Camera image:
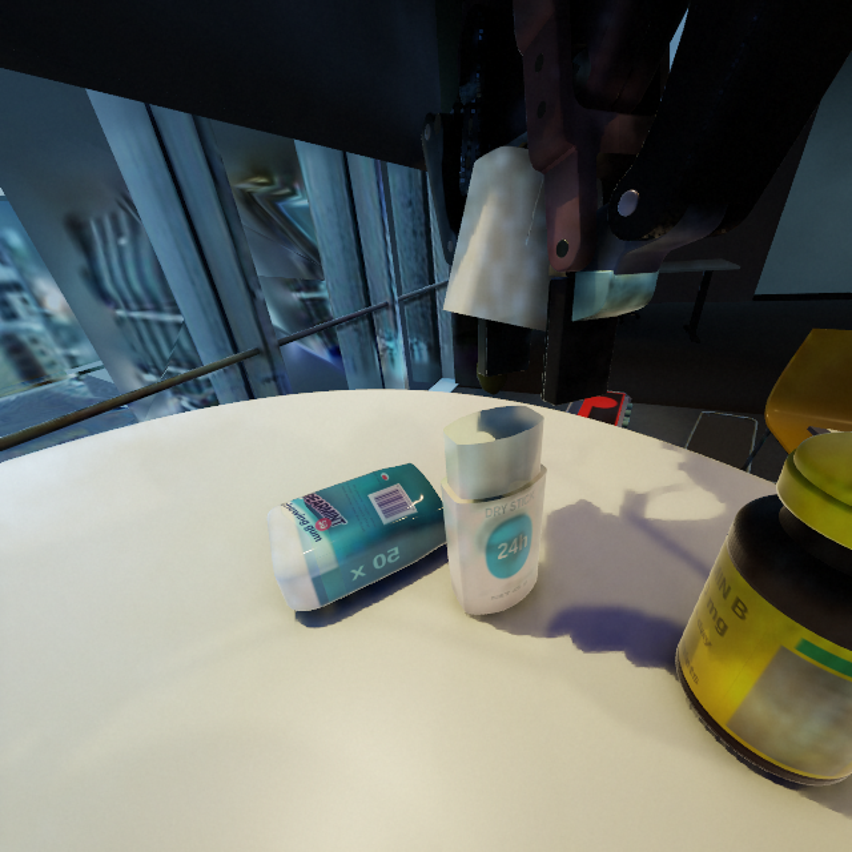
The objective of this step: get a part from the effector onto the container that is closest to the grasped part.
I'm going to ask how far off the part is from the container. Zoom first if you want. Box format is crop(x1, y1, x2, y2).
crop(340, 110, 700, 470)
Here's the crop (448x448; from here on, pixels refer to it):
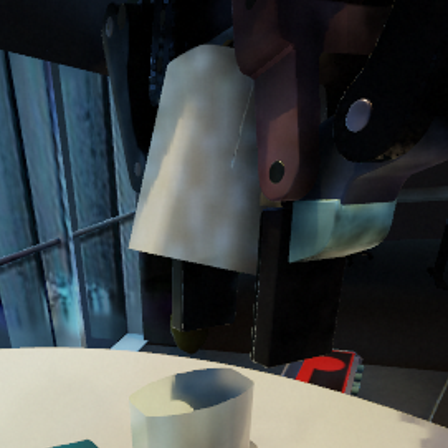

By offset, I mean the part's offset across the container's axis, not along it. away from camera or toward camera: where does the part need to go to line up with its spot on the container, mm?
toward camera, 2 mm

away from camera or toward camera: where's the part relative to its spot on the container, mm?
away from camera, 2 mm

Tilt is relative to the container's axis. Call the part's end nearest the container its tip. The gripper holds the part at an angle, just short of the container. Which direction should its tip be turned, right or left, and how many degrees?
Right, 15 degrees

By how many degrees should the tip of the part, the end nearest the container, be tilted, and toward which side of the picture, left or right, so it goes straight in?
15° to the right

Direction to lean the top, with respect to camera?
Toward the camera.

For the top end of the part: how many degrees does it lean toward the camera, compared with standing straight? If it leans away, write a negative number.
-12°

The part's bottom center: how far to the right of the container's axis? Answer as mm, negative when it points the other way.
5
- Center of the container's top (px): (191, 389)
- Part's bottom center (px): (209, 265)
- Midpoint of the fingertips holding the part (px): (241, 343)
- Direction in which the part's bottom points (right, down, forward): [-0.20, 0.92, 0.33]
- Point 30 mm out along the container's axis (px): (190, 297)
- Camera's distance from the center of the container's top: 13.8 cm
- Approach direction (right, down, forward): [0.10, 0.87, 0.48]
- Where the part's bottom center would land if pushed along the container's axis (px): (208, 386)
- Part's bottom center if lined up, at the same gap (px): (190, 268)
